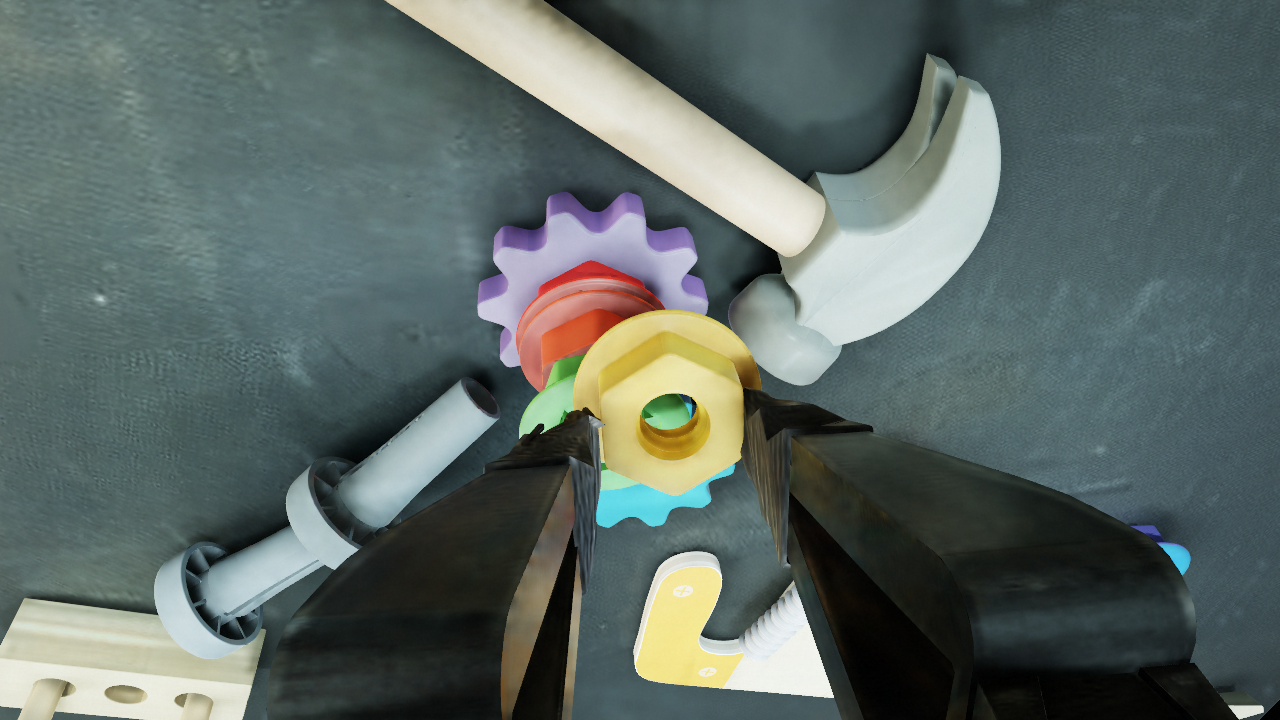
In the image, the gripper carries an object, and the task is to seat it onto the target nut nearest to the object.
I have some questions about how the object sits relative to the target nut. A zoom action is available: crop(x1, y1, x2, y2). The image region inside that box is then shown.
crop(420, 110, 910, 600)
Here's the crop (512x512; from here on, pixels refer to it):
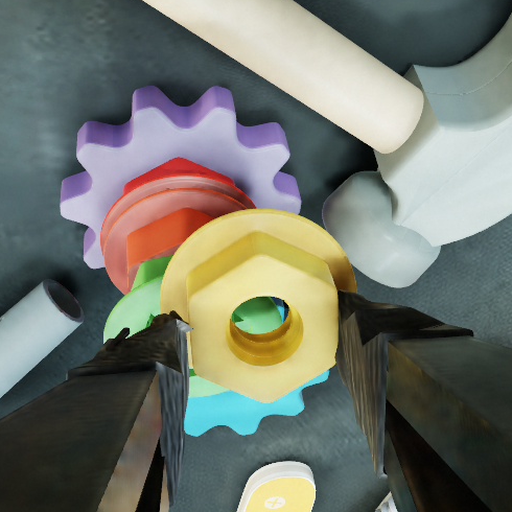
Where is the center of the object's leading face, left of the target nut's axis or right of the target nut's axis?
right
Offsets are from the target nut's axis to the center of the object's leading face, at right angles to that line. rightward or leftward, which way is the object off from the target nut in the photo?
rightward
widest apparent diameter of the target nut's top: 181 px
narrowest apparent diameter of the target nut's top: 124 px
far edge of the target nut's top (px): x=203, y=399
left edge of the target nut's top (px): x=104, y=353
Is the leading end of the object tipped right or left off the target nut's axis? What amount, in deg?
1° right
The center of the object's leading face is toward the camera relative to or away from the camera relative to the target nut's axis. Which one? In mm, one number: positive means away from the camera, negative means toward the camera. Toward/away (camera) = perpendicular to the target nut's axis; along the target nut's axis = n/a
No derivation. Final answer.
-15
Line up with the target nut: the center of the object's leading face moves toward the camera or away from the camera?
away
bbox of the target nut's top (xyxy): [103, 274, 283, 399]
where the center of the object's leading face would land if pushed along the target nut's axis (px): x=253, y=274
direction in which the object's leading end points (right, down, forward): [-0.05, -0.38, 0.92]
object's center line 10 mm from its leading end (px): x=263, y=325
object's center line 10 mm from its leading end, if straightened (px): x=265, y=341
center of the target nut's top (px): x=194, y=341
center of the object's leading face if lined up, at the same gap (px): x=196, y=367
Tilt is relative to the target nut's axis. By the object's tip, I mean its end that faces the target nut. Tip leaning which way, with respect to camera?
Away from the camera.
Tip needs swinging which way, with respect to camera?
Toward the camera.
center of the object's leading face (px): x=258, y=299
